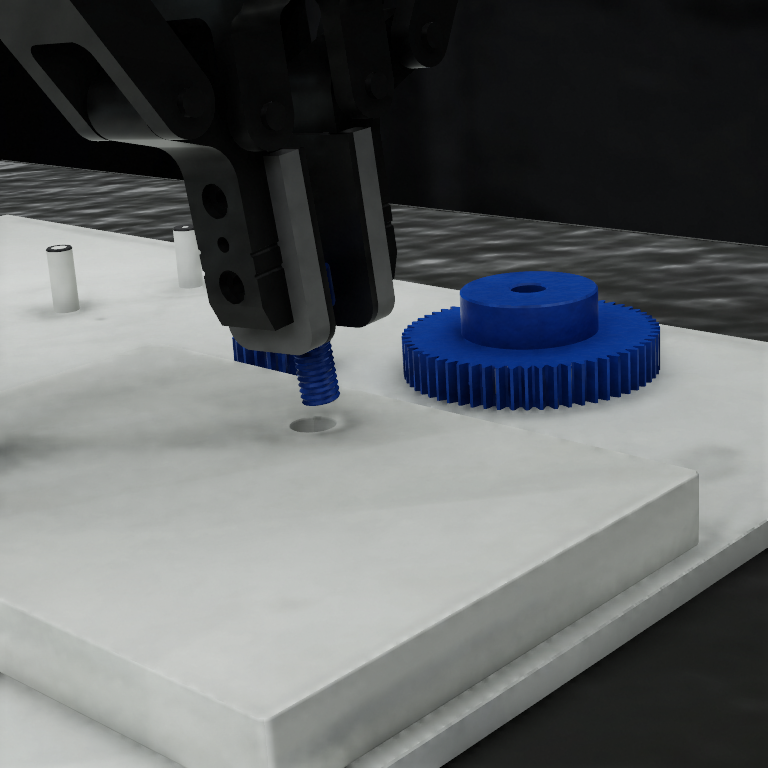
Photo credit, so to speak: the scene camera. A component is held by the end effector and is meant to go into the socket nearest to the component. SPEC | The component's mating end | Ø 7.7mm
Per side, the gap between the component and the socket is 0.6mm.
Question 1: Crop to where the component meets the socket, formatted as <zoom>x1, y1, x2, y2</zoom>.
<zoom>250, 310, 380, 440</zoom>
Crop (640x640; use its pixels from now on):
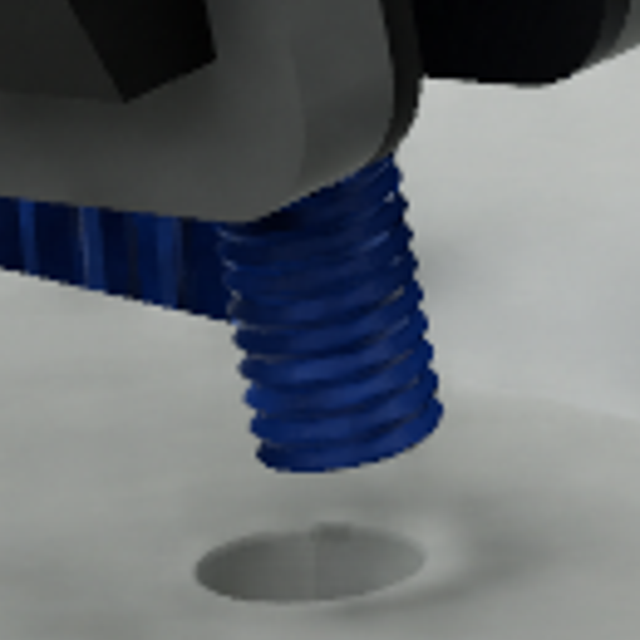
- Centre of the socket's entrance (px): x=310, y=559
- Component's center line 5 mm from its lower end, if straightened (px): x=340, y=317

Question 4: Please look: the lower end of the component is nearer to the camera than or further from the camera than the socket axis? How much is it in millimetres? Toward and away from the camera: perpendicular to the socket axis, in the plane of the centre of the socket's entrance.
Further, 2.1 mm

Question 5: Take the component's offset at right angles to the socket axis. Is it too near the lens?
No
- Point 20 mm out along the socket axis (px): x=272, y=76
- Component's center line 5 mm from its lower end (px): x=328, y=319

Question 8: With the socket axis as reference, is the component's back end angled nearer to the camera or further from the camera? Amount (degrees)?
Nearer, 1°

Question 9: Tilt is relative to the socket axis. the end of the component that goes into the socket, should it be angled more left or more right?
left

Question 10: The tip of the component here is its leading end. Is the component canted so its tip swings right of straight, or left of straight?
Right
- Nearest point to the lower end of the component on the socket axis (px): x=302, y=457
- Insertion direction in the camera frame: [0.06, 0.95, 0.31]
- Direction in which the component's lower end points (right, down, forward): [0.15, 0.93, 0.33]
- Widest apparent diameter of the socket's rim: 224 px
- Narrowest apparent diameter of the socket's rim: 74 px
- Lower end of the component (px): x=349, y=436
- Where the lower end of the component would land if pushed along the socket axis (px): x=357, y=537
